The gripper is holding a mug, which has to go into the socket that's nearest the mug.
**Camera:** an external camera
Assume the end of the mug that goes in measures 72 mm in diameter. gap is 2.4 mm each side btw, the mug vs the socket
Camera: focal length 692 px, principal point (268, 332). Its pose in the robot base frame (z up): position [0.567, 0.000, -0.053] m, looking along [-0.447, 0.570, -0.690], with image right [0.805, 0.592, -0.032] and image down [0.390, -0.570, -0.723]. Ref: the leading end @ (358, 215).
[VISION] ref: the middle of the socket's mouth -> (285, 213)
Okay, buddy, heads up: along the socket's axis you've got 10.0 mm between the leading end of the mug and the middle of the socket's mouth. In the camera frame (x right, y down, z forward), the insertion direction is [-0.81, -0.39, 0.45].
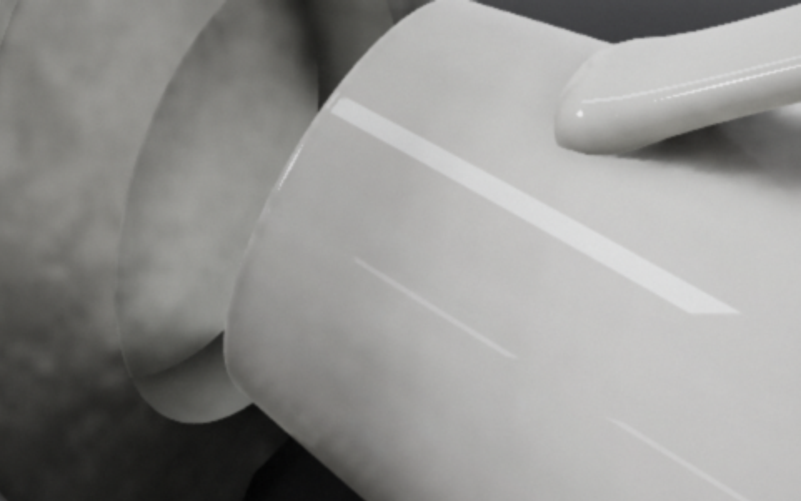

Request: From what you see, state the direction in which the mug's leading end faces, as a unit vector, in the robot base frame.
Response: [-0.98, 0.03, 0.18]
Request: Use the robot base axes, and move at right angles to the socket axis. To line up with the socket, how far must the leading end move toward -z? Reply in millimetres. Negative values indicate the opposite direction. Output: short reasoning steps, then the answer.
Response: Move toward the bottom of the picture ≈ 3.8 mm, along [0.00, -0.62, -0.78]
Move further from the camera ≈ -5.1 mm, along [0.00, 0.78, -0.62]
z: 3.8 × -0.78 + -5.1 × -0.62 = 0.2 mm
Final answer: -0.2
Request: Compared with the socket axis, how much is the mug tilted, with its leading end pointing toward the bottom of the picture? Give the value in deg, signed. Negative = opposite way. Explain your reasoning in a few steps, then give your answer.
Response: Leading end at (358, 215)
50 mm back along its center line: (652, 384)
If it were straight, that would be at (686, 334)
The difference has a component of 59.9 px toward the bottom of the picture
At about 7.52 px/mm, that's 59.9 / 7.52 = 8.0 mm
Its tail end leans asin(8.0 / 50) = 9° that way, so its leading end points toward the top of the picture
Final answer: -9
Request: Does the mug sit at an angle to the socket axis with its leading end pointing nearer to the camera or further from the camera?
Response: Nearer
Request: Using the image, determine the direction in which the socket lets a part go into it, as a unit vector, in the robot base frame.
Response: [-1.00, 0.00, 0.00]
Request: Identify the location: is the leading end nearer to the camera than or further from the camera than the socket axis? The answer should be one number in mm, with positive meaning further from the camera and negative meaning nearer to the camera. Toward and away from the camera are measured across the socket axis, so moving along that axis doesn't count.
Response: +5.1
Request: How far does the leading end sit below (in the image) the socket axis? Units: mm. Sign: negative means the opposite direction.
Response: -3.8
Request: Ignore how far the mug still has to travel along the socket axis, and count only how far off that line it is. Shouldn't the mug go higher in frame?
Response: No
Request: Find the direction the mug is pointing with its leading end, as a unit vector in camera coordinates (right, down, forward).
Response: [-0.78, -0.53, 0.33]
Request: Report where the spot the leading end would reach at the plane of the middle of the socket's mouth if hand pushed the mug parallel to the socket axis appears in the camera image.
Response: (307, 196)
